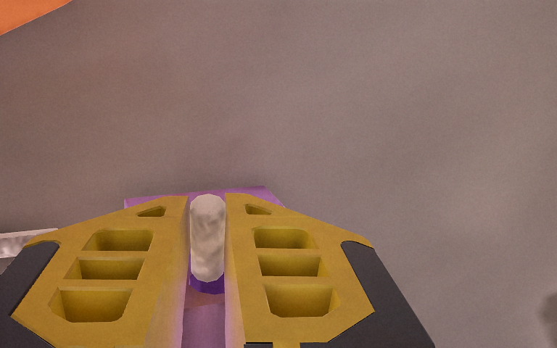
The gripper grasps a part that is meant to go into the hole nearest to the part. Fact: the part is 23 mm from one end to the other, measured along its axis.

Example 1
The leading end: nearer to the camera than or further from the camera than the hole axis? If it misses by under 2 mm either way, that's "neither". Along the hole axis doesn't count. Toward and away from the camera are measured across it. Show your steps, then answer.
Leading end at (207, 271), hole at (214, 280)
Gap along the axis ≈ 2.2 mm
Pushed straight in, it lands at (207, 279)
Its miss has a component of 0.9 px further from the camera
Scale that way ≈ 2.14 px/mm
Offset = 0.9 / 2.14 = 0.4 mm
Final answer: neither

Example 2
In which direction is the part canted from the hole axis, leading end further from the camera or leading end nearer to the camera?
Further

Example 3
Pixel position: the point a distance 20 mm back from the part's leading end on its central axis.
(208, 213)

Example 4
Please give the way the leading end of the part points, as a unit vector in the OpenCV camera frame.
[-0.08, 0.72, 0.69]

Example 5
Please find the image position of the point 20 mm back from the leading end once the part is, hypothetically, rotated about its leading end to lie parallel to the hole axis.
(208, 192)

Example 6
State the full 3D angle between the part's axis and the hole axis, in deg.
23 degrees
